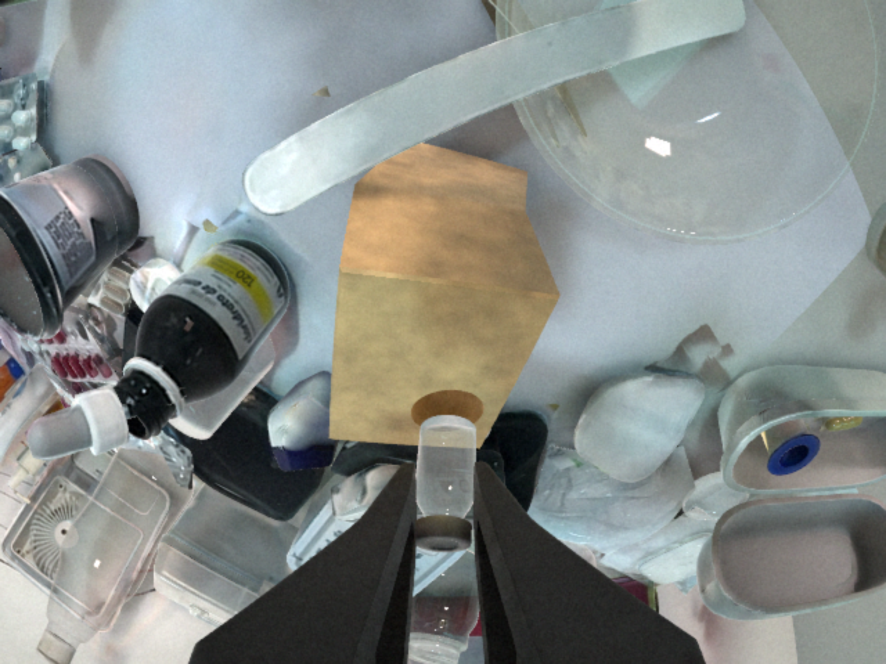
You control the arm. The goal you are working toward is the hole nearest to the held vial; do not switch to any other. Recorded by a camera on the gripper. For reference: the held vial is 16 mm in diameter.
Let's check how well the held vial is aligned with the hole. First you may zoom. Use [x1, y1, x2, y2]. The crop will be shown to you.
[330, 340, 550, 560]
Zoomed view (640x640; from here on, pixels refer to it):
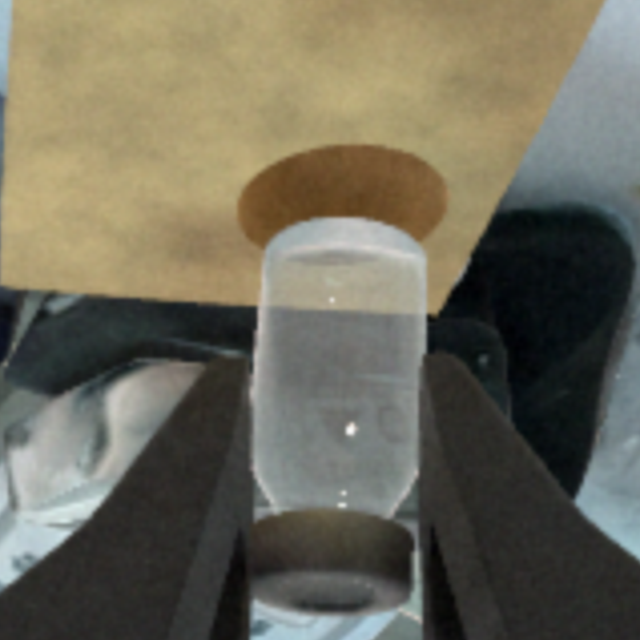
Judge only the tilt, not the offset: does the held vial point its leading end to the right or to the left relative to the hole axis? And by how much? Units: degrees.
right, 7°
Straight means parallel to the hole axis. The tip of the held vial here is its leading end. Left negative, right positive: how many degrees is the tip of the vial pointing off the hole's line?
7°
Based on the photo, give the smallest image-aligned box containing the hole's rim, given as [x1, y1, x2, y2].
[236, 144, 448, 265]
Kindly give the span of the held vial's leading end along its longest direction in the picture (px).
163 px
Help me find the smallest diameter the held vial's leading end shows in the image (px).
87 px
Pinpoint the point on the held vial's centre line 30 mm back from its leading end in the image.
(330, 549)
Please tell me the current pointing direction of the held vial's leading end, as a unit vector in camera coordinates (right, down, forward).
[0.05, -0.71, 0.71]
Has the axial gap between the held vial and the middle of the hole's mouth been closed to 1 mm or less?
no
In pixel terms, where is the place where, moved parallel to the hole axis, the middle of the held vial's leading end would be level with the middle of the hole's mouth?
(340, 209)
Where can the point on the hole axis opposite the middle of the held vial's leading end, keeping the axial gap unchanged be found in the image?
(348, 262)
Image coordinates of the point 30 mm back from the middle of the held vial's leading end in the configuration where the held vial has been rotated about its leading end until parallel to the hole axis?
(372, 549)
